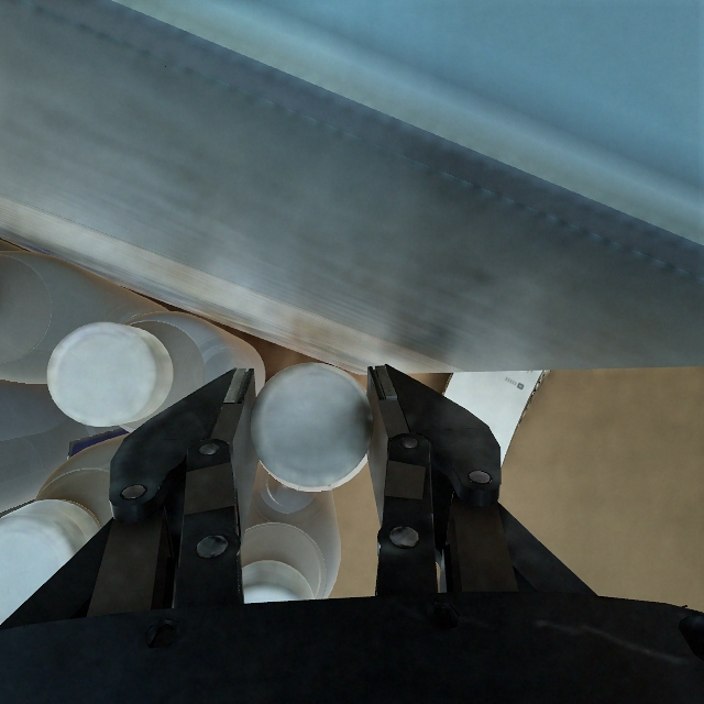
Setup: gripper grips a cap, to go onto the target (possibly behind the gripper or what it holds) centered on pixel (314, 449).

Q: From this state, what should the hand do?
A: Swing the cap's back end 13° toward the bottom of the picture, pivoting on its leading end. Shift the cap 7 mm toward the bottom of the picture. Then guide it straight on.
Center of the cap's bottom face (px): (312, 429)
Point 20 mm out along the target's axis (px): (314, 461)
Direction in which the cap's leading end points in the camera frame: [-0.08, 0.28, 0.96]
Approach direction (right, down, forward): [-0.09, 0.05, 0.99]
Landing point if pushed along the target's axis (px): (312, 425)
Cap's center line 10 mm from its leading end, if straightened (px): (312, 433)
